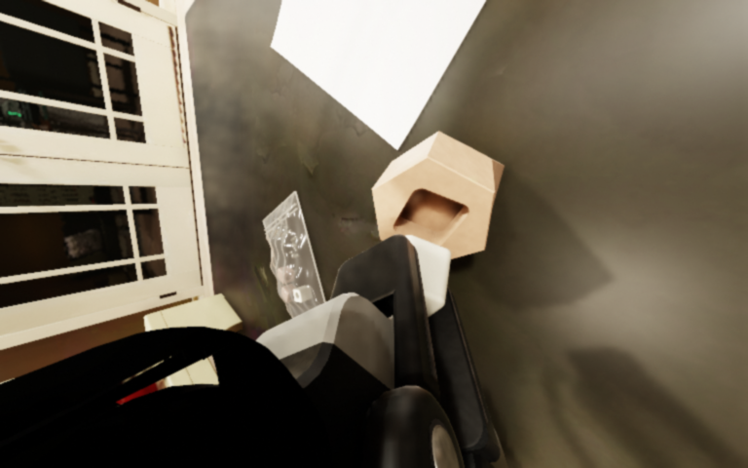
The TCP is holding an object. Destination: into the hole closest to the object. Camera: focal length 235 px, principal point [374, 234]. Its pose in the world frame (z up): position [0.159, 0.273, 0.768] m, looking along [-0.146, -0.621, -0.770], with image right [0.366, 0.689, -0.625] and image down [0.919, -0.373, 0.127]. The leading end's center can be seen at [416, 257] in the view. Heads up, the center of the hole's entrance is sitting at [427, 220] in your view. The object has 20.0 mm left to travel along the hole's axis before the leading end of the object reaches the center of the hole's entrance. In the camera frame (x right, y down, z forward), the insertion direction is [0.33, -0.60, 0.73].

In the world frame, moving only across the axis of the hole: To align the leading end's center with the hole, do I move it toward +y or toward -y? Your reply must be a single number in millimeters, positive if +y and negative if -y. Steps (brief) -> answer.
Move to the right ≈ 0.2 mm, along [0.63, 0.67, -0.40]
Move further from the camera ≈ 0.0 mm, along [0.56, -0.74, -0.36]
y: 0.2 × 0.67 + 0.0 × -0.74 = 0.1 mm
=> +0.1

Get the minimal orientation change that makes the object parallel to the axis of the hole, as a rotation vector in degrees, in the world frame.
[-2, -3, 1]

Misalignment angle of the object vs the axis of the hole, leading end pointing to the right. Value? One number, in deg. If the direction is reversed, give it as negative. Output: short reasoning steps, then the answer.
Leading end at [416, 257]
10 mm back along its center line: [409, 283]
If it were straight, that would be at [409, 282]
The difference has a component of 0.7 px to the right
At about 3.77 px/mm, that's 0.7 / 3.77 = 0.2 mm
Its tail end leans asin(0.2 / 10) = 1° that way, so its leading end points to the left
=> -1

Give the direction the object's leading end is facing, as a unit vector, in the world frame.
[-0.59, 0.04, -0.81]
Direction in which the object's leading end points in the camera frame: [0.32, -0.66, 0.68]
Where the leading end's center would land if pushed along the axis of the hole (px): [427, 220]
